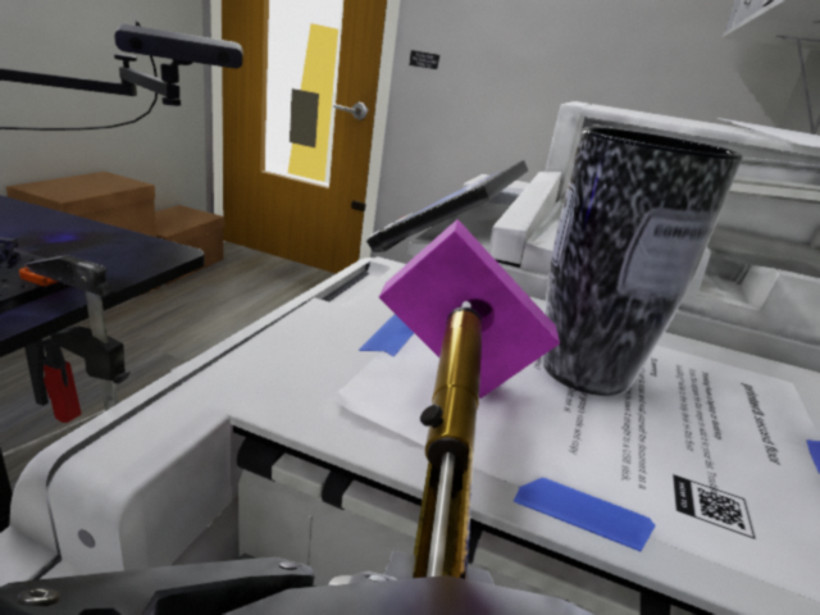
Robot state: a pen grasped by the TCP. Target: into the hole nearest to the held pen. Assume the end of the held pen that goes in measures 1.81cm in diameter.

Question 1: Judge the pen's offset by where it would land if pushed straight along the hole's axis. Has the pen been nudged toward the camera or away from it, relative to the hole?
Toward it
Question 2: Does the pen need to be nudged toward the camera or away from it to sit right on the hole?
Away from it
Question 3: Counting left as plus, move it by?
-6 mm
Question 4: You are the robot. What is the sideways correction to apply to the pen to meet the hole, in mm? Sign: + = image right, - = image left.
+6 mm
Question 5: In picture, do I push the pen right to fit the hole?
Yes
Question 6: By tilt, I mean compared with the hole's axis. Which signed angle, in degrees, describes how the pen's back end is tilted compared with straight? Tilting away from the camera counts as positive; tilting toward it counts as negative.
+3°
